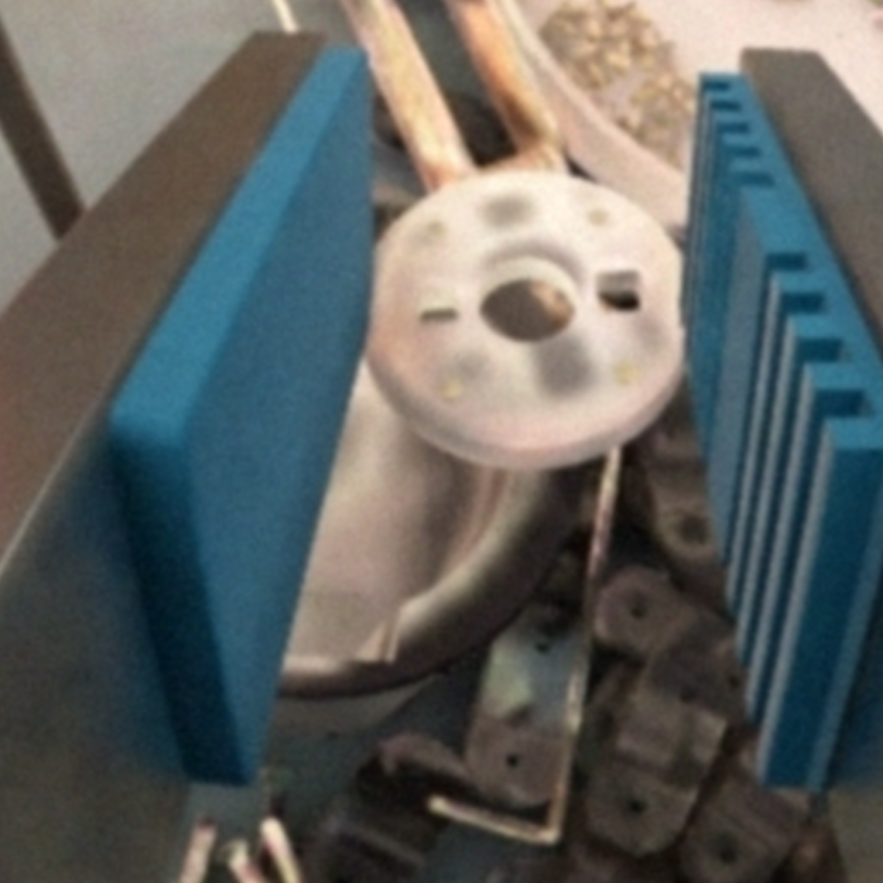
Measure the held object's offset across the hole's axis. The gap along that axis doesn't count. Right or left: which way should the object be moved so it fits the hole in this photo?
left

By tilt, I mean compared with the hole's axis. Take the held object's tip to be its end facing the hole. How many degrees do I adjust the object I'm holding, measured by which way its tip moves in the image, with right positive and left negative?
-16.0°

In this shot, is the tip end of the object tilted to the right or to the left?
It's tilted to the right.

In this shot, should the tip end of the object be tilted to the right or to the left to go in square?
It should be tilted to the left.

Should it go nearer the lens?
Yes

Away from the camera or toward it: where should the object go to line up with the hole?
Toward it

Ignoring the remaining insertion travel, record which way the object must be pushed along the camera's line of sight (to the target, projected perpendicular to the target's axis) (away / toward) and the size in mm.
Toward, 7.5 mm
